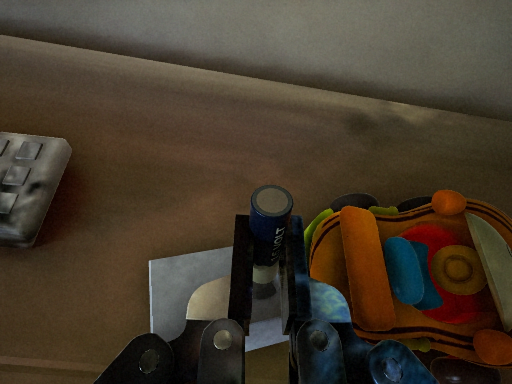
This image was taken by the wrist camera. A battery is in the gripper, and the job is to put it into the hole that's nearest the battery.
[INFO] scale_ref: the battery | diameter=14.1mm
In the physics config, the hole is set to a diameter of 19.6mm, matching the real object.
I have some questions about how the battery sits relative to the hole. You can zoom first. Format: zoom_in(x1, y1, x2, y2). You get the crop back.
zoom_in(200, 150, 400, 350)
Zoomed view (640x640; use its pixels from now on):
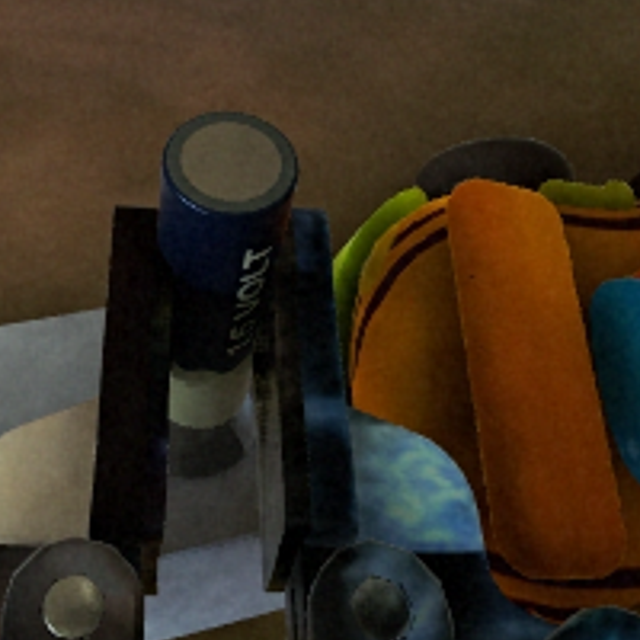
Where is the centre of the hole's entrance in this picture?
(187, 415)
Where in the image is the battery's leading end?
(197, 385)
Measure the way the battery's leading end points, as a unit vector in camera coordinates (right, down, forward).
[-0.05, 0.65, 0.76]
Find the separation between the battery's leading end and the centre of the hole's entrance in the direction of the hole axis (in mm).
2.8
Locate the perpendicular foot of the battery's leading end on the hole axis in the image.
(189, 403)
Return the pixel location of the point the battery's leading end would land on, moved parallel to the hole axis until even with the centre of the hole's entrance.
(196, 397)
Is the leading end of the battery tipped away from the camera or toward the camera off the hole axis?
Away
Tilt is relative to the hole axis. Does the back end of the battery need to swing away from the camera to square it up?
Yes
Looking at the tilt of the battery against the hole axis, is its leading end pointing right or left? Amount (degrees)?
0 degrees
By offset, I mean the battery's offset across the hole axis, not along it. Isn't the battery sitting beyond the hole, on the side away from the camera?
Yes
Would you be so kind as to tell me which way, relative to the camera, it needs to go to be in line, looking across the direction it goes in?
Toward the camera
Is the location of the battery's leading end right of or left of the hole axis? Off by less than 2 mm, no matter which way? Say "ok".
ok
